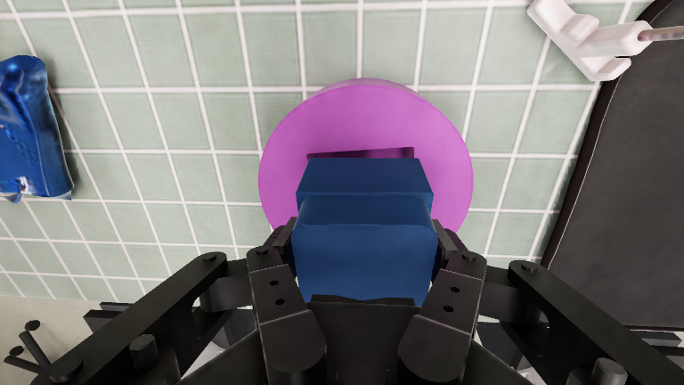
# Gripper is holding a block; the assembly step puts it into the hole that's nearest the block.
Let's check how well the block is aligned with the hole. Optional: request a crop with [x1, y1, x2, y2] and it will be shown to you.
[240, 110, 450, 320]
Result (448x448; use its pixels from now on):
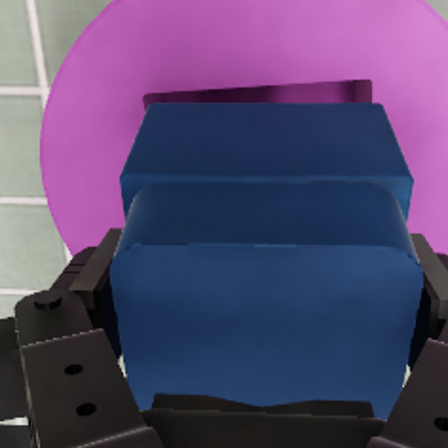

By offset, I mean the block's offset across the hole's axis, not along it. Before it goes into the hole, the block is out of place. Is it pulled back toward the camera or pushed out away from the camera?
Pulled back

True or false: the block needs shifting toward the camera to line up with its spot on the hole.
False

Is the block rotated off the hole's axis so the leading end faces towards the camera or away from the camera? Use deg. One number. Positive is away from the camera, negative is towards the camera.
-4

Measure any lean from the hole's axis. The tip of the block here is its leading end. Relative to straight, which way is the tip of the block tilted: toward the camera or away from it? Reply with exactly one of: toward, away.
toward

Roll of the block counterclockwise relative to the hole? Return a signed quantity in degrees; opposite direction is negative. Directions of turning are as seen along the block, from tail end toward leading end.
-4

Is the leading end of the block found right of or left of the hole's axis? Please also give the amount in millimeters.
0.4 mm right

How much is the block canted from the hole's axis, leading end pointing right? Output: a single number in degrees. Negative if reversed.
0
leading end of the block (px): x=263, y=200
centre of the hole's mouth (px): x=261, y=187
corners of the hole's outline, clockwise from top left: x=141, y=93, x=372, y=78, x=367, y=270, x=171, y=276
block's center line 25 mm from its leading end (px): x=262, y=254
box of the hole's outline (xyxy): [141, 78, 372, 276]
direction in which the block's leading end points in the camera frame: [0.07, -0.52, 0.85]
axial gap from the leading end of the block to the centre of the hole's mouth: 12.3 mm
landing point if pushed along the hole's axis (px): x=263, y=181
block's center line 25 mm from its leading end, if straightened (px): x=262, y=249
